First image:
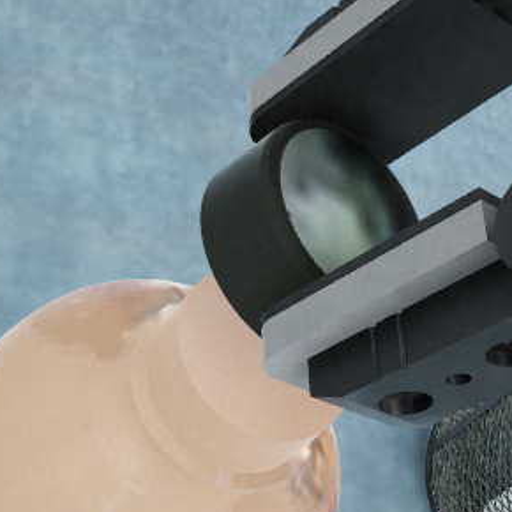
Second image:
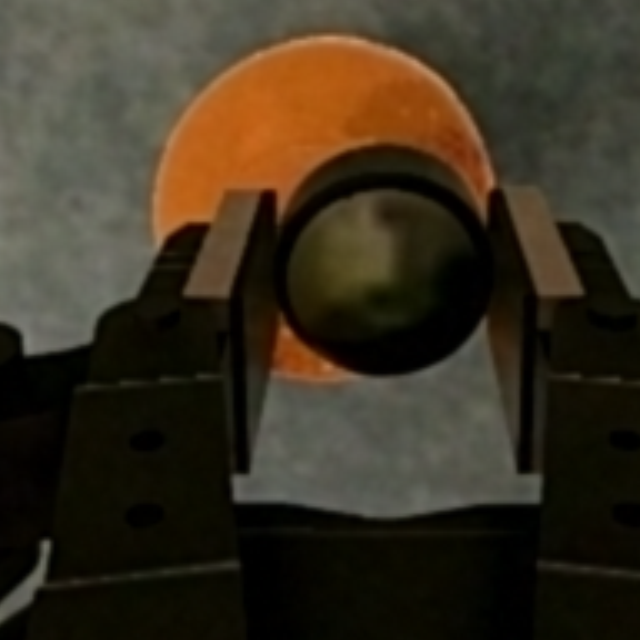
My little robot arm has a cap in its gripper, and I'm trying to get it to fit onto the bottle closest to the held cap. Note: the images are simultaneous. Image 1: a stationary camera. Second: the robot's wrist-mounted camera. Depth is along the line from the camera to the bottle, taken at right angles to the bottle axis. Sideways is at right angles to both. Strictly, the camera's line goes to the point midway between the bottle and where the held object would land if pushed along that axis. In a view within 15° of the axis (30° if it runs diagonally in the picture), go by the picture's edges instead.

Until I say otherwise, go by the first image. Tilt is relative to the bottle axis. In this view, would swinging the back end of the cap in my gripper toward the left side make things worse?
No
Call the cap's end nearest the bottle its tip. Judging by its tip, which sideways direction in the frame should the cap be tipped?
Right
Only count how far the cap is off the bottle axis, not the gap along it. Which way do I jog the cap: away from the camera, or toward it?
toward
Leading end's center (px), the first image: [280, 262]
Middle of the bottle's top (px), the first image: [267, 349]
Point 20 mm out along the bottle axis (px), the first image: [337, 280]
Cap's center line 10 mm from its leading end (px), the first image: [330, 231]
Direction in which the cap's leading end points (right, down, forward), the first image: [-0.62, 0.42, 0.66]
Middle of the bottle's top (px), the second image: [306, 233]
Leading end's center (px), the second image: [382, 239]
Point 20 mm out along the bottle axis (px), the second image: [295, 249]
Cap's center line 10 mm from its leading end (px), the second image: [381, 266]
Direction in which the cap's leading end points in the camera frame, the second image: [0.03, -0.24, 0.97]
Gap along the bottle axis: 4.6 mm
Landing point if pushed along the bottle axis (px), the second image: [383, 235]
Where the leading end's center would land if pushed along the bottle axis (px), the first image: [266, 277]
